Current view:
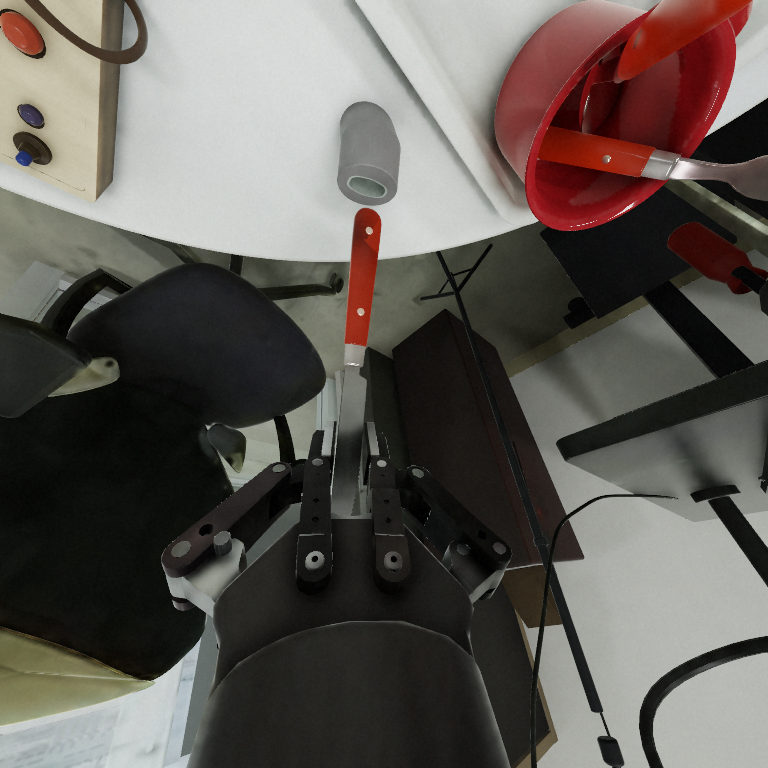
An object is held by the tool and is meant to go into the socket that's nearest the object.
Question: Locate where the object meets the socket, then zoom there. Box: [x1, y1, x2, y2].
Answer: [270, 130, 440, 300]
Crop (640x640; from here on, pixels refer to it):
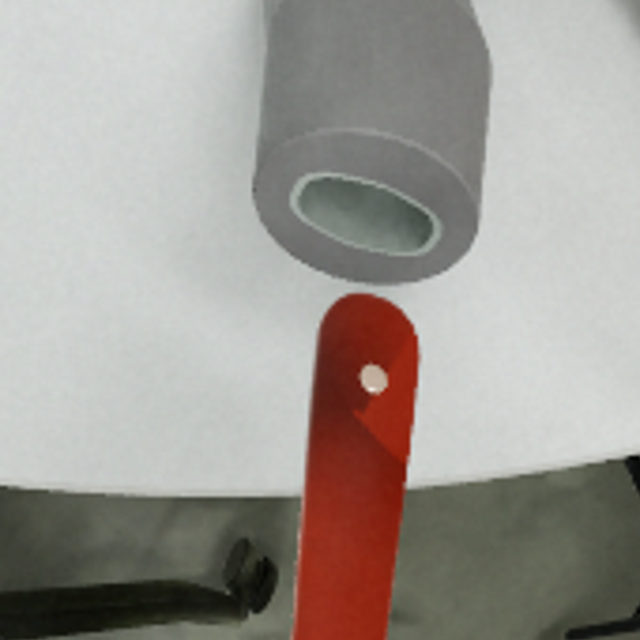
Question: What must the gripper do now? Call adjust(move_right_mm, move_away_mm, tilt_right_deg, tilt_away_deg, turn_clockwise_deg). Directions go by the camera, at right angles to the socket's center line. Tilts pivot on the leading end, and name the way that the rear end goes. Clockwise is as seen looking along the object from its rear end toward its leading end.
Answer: adjust(-2.4, 0.4, 1, 0, 0)
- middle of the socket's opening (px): [366, 216]
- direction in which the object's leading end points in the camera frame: [0.10, -0.99, 0.04]
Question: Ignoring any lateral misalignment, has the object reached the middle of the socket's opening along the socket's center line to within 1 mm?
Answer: no
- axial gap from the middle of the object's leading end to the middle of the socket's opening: 14.1 mm
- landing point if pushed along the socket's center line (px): [380, 216]
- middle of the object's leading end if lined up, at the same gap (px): [359, 298]
